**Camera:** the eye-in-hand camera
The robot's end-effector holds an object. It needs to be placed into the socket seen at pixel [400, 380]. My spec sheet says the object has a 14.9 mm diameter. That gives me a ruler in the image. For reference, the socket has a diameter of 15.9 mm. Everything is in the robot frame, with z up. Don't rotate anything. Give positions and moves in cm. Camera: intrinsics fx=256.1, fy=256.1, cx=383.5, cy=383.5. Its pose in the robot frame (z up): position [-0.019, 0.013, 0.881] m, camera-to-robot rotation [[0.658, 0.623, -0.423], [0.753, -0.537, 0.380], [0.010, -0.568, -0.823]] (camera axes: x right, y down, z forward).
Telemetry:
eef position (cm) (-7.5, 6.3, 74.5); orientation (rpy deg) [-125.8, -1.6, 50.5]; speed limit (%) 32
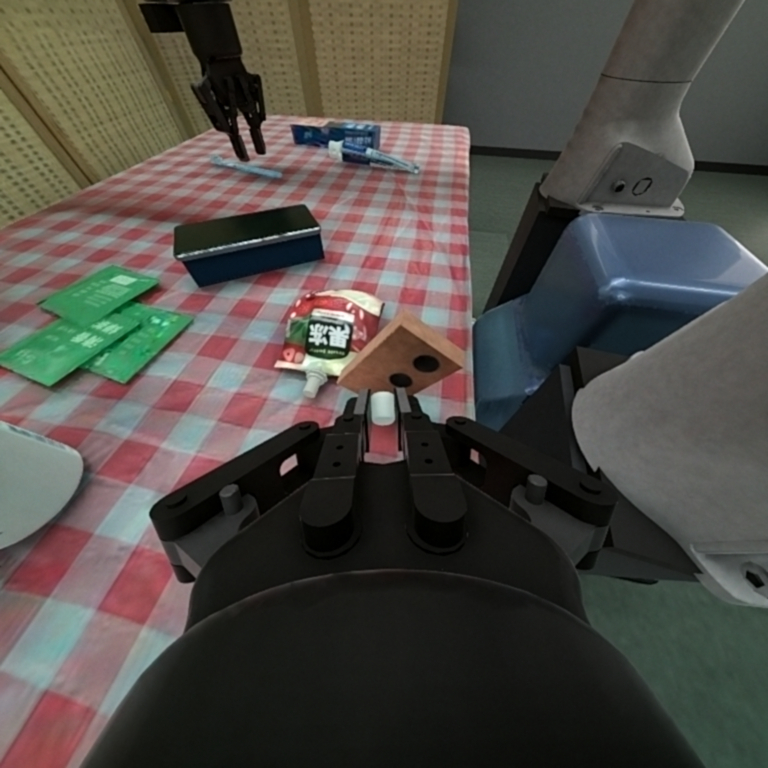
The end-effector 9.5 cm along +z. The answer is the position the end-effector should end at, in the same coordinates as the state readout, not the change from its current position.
(-7.5, 6.3, 84.0)
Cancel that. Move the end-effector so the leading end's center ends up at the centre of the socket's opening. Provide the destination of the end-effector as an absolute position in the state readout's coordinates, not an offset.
(-8.2, 8.6, 73.5)
